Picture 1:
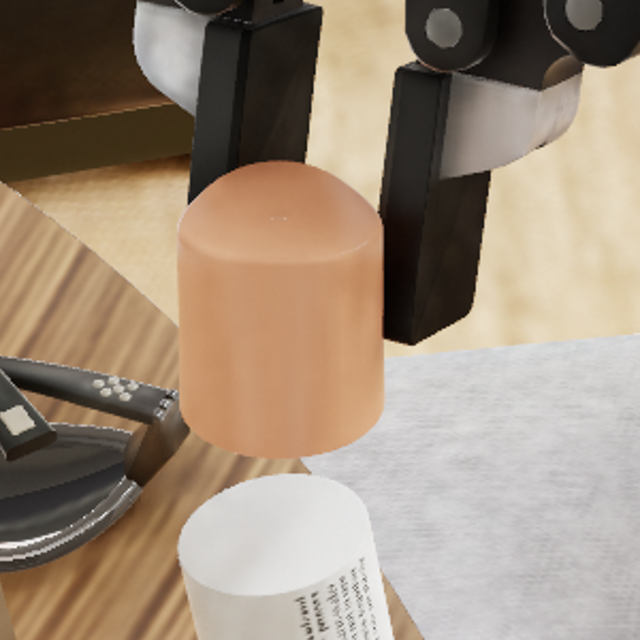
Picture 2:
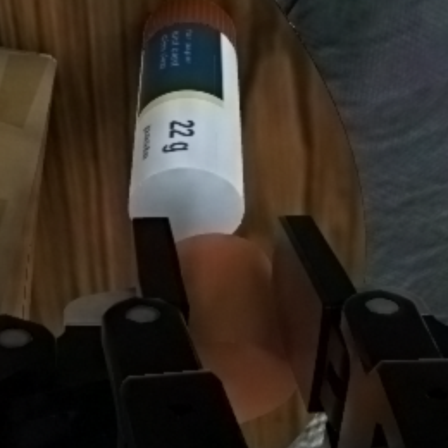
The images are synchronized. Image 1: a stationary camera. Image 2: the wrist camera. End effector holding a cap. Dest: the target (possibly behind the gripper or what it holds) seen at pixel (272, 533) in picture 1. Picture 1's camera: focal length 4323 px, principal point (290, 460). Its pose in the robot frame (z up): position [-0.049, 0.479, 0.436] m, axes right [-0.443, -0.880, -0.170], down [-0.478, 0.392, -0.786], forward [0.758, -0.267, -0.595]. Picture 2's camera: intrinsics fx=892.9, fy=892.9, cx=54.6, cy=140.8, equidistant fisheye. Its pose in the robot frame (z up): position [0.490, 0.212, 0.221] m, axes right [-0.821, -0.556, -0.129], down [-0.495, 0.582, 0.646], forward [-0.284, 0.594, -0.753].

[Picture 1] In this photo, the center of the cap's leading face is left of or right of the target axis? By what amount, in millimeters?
Right, 5.1 mm
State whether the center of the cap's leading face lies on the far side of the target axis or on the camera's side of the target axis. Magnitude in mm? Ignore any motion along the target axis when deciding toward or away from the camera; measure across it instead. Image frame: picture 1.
Camera's side, 1.8 mm
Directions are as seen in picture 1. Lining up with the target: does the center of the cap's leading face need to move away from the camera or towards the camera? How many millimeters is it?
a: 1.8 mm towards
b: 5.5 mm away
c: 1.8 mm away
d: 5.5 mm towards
c
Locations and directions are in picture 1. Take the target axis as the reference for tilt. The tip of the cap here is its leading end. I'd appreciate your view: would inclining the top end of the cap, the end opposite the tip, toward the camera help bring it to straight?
Yes
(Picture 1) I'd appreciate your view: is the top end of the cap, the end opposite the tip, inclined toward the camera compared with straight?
No
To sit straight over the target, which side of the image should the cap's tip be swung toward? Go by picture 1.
Right
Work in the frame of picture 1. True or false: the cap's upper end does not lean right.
false
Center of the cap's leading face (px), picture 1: (282, 402)
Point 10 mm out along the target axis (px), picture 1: (260, 476)
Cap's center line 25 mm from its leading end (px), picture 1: (279, 243)
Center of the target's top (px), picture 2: (186, 210)
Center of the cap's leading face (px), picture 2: (208, 282)
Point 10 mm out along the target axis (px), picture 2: (185, 242)
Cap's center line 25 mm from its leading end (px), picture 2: (222, 370)
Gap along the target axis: 22.6 mm
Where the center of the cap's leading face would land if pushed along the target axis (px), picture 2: (208, 207)
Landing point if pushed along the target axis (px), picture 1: (310, 533)
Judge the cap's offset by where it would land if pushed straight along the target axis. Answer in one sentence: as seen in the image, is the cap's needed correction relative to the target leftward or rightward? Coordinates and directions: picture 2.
Its needed correction is leftward.
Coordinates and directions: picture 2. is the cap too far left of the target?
no
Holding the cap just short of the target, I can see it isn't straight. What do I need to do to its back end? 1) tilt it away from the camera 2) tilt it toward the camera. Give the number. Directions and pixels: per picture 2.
1
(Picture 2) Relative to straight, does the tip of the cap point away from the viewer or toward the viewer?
away
